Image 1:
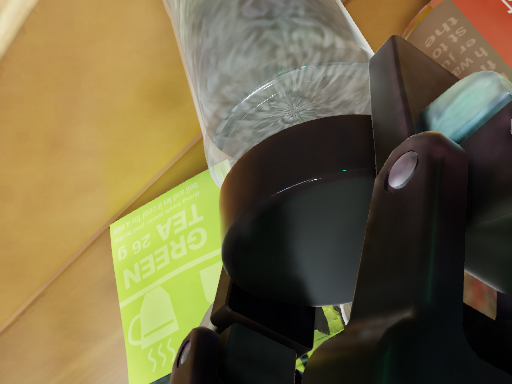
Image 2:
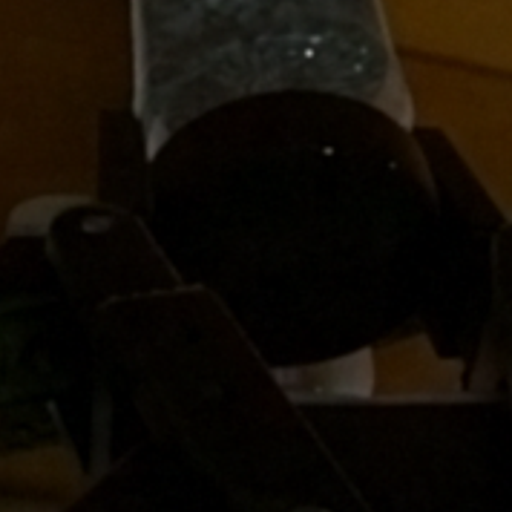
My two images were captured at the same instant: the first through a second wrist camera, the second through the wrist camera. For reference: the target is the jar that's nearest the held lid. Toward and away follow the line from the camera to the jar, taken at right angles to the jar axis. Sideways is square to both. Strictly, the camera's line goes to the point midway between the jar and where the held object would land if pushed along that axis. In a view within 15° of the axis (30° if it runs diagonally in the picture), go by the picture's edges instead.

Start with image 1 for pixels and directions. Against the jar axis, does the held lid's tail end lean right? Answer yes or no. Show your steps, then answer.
Leading end at (330, 198)
10 mm back along its center line: (339, 240)
If it were straight, that would be at (348, 240)
The difference has a component of 7.9 px left
At about 5.37 px/mm, that's 7.9 / 5.37 = 1.5 mm
Its tail end leans asin(1.5 / 10) = 9° that way, so its leading end points right
Answer: No
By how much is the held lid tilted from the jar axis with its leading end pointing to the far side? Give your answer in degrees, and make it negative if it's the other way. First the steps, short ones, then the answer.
If it were straight, the held lid would be seen about 60° from end-on
It's seen about 53° from end-on
Its tail end leans 60 - 53 = 7° to the near side, so its leading end points to the far side
Answer: 7
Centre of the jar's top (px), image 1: (310, 149)
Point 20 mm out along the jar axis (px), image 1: (344, 225)
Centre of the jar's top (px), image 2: (275, 141)
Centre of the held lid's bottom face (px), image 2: (283, 209)
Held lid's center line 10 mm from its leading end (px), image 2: (291, 257)
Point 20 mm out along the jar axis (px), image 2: (291, 248)
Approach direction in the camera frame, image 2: [-0.04, -0.80, 0.60]
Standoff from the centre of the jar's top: 13.2 mm
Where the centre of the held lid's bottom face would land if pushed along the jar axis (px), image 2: (273, 141)
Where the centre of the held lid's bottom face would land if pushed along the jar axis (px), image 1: (308, 150)
